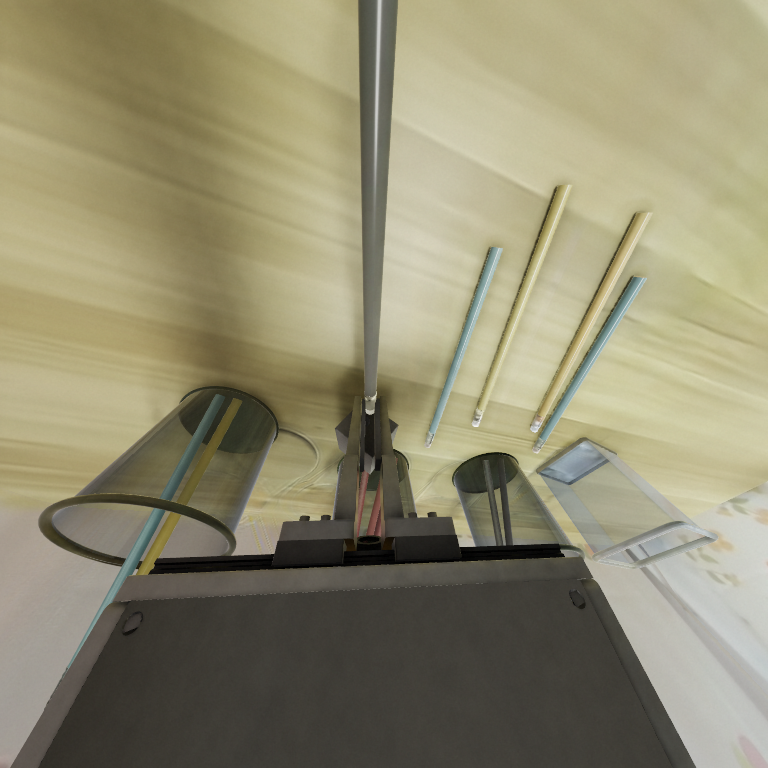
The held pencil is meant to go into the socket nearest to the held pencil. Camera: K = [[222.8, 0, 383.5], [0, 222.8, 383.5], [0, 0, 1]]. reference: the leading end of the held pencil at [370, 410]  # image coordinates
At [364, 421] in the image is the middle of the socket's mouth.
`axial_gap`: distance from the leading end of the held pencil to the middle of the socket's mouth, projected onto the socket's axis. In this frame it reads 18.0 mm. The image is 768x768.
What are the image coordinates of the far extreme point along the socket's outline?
[364, 416]
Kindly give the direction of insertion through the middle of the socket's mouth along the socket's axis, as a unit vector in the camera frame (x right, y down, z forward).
[-0.09, 0.59, 0.81]
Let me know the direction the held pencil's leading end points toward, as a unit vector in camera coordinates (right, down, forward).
[-0.06, 0.59, 0.80]
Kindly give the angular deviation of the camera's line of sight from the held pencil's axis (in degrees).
30
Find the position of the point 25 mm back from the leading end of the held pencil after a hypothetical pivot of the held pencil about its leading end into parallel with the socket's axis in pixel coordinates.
[371, 390]
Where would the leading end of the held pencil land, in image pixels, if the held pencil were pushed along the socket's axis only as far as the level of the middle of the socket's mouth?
[369, 422]
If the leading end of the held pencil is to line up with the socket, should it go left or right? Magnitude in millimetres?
3.5 mm left
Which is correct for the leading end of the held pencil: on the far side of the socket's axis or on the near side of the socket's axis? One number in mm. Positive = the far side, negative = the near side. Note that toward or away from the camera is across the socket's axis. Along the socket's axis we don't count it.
-0.8
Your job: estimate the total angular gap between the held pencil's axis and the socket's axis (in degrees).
2
